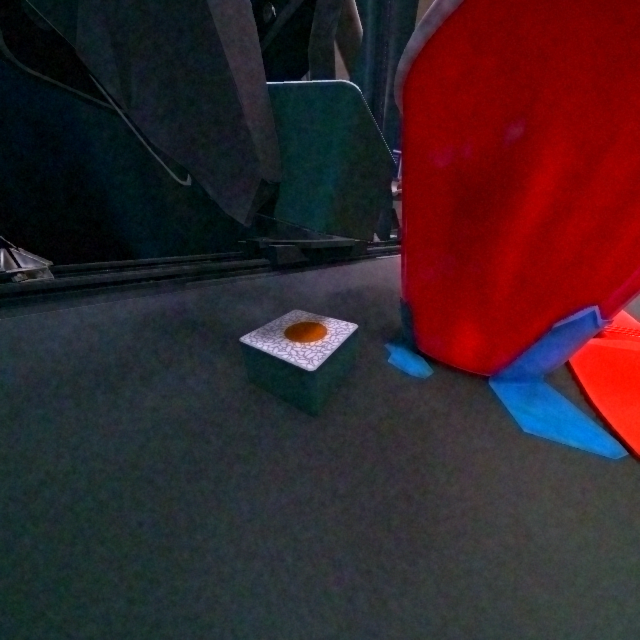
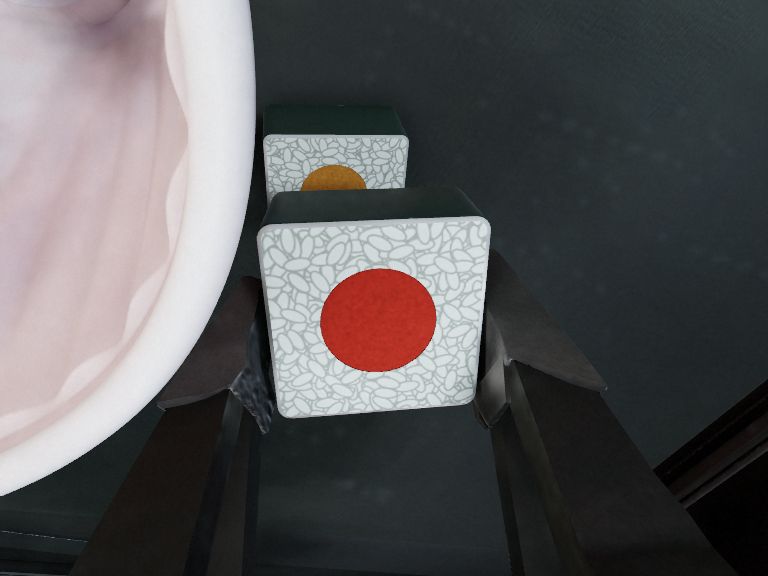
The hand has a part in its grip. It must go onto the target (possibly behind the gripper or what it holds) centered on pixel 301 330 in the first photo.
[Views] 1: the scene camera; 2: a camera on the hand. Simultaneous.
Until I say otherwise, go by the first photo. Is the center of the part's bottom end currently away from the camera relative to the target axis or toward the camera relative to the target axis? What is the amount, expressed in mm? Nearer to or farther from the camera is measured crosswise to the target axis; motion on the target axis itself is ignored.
Toward, 5.7 mm
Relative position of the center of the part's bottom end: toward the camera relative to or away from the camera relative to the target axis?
Toward
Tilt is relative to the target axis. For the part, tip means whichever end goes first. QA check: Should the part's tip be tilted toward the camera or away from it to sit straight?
The tip should be tilted 5° toward the camera.
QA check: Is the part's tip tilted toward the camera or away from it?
The tip is tilted 5° away from the camera.
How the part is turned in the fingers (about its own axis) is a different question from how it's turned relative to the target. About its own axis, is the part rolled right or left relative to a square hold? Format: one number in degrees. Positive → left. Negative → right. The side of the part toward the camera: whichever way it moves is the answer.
1
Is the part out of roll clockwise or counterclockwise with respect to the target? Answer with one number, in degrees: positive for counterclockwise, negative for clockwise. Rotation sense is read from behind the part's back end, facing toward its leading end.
3
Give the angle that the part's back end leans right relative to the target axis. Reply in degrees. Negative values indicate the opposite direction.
15
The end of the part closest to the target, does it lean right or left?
It leans left.
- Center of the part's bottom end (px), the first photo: (299, 223)
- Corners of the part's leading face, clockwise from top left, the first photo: (200, 196), (290, 217), (372, 242), (320, 235)
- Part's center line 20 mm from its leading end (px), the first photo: (315, 137)
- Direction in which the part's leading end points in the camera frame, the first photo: [-0.25, 0.85, 0.46]
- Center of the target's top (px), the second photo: (336, 201)
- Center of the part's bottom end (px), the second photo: (371, 276)
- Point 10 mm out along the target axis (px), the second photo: (340, 221)
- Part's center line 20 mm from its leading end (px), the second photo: (376, 321)
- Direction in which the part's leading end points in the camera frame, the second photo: [-0.07, -0.40, 0.91]
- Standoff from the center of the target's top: 40.0 mm
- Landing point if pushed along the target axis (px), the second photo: (349, 184)
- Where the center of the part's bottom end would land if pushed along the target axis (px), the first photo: (307, 337)
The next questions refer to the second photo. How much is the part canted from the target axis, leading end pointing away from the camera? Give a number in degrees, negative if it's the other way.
16
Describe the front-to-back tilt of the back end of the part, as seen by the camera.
Leaning toward the camera
